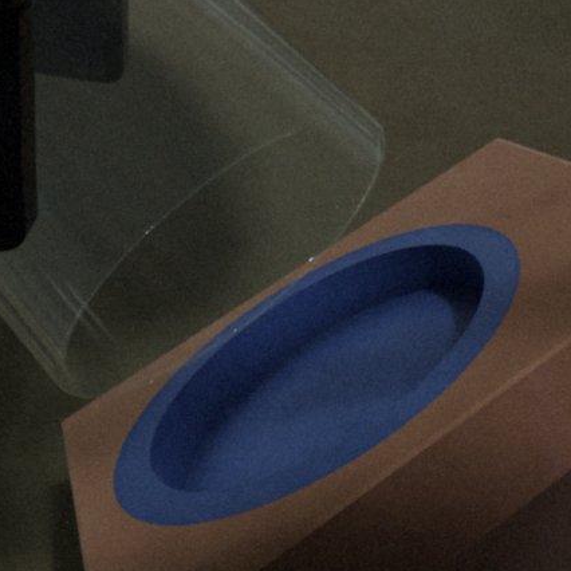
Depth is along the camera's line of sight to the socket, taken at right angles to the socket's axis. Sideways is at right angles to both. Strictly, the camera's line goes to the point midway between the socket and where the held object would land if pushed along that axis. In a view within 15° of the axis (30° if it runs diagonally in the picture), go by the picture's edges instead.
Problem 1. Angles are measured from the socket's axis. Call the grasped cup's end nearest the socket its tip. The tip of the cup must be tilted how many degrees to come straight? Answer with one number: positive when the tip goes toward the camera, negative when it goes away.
+4°
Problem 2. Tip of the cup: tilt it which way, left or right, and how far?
7° to the left
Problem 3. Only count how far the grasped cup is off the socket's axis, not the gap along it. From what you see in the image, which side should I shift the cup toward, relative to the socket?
The right
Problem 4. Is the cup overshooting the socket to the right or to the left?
left
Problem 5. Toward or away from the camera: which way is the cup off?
Toward the camera
